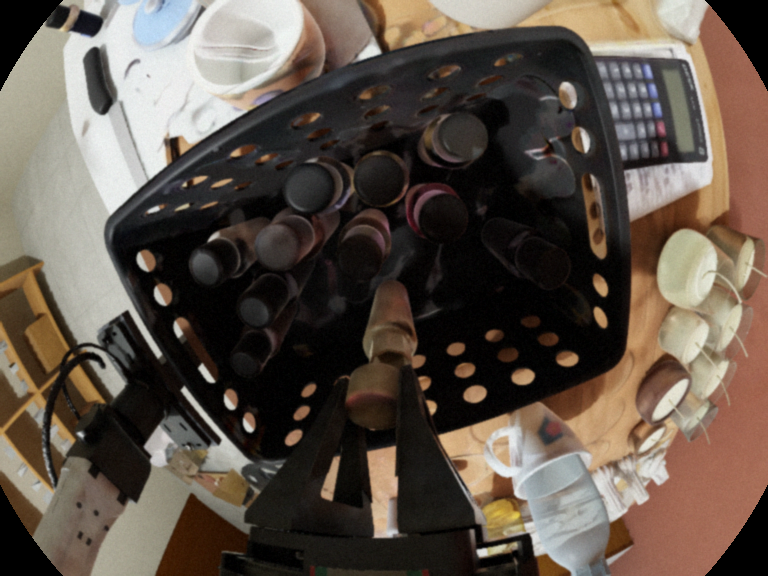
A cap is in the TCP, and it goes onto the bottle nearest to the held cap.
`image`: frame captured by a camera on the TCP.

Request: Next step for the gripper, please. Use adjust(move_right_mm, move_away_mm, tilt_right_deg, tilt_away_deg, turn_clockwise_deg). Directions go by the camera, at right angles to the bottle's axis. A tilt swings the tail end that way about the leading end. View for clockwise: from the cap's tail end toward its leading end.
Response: adjust(5.5, -0.1, 4, -3, 0)

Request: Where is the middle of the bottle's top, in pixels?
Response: (390, 366)

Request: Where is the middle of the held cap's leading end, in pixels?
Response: (378, 382)

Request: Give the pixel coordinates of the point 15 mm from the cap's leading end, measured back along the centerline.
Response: (375, 405)

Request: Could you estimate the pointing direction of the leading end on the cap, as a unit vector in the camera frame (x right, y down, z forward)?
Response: [0.07, -0.44, 0.90]

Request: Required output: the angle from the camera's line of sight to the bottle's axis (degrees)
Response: 38 degrees

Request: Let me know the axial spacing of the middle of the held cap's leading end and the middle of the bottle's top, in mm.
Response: 12.6 mm

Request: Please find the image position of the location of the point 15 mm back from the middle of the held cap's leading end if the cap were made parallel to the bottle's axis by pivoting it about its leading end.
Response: (377, 404)

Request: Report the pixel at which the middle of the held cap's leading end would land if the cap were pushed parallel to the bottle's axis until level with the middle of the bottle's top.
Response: (379, 366)
